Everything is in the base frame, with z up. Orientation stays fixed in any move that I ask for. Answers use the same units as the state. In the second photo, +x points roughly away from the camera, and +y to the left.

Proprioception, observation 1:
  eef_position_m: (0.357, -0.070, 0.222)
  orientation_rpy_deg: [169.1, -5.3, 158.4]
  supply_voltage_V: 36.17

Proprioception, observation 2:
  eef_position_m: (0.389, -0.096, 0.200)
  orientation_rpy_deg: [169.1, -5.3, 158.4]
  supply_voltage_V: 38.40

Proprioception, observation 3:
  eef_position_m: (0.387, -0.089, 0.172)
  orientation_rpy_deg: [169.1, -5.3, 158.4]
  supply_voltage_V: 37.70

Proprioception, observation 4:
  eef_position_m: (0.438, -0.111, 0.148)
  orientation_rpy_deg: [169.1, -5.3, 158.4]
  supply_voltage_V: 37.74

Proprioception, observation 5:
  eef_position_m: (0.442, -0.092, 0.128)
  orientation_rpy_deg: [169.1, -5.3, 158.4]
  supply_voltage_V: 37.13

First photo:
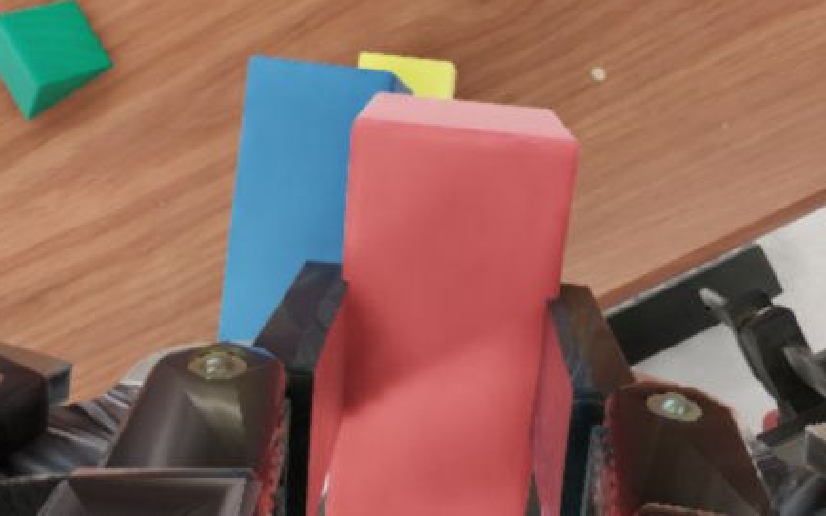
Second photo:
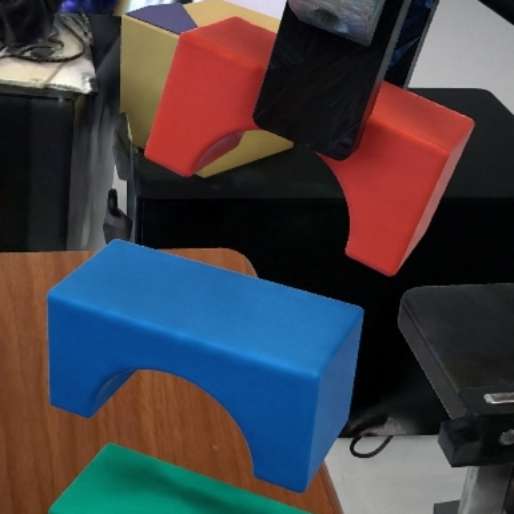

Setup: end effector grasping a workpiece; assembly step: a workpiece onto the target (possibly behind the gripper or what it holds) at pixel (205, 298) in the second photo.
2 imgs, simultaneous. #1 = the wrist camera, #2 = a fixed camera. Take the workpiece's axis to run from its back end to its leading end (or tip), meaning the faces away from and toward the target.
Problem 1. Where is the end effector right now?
(0.442, -0.092, 0.128)
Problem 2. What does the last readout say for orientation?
[169.1, -5.3, 158.4]
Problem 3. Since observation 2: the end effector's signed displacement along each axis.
(0.053, 0.004, -0.072)
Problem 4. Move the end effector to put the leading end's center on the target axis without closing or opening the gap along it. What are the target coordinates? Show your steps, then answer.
Now at (0.442, -0.092, 0.128)
Move by (-0.025, 0.016, 0.000)
x: 0.442 - 0.025 = 0.417
y: -0.092 + 0.016 = -0.076
z: 0.128 + 0.000 = 0.128
So: (0.417, -0.076, 0.128)
